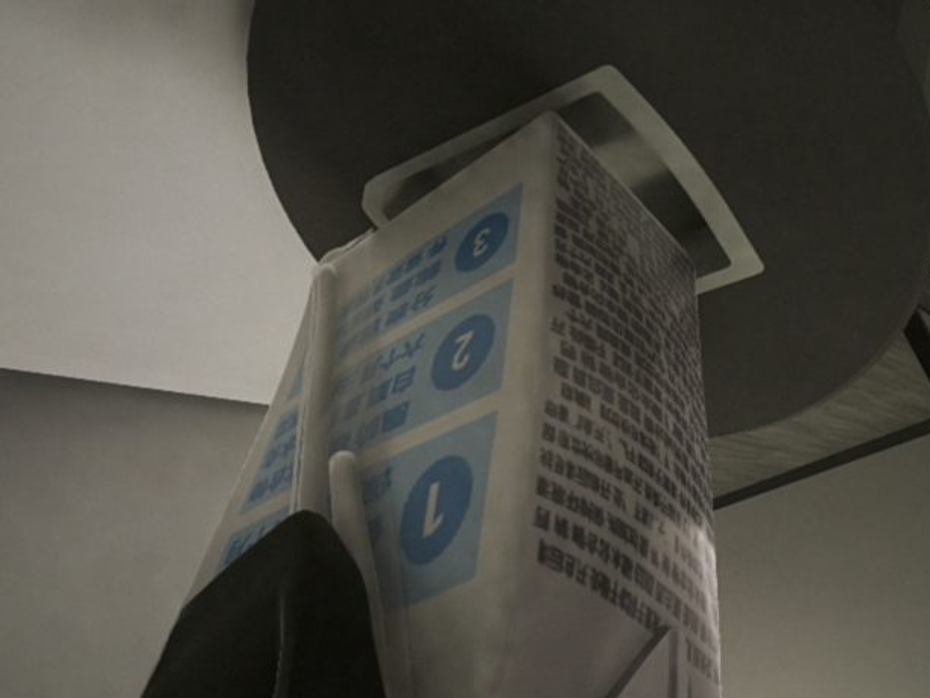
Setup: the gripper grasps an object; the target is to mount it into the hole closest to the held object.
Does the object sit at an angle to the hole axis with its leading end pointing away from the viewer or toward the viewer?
away
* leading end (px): (490, 260)
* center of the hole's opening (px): (533, 232)
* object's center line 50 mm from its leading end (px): (448, 456)
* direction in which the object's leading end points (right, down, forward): [0.17, -0.70, 0.69]
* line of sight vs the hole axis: 46 degrees
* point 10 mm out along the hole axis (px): (514, 264)
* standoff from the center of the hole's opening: 11.9 mm
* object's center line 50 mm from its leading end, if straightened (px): (366, 457)
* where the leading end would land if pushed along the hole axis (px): (513, 223)
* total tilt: 18 degrees
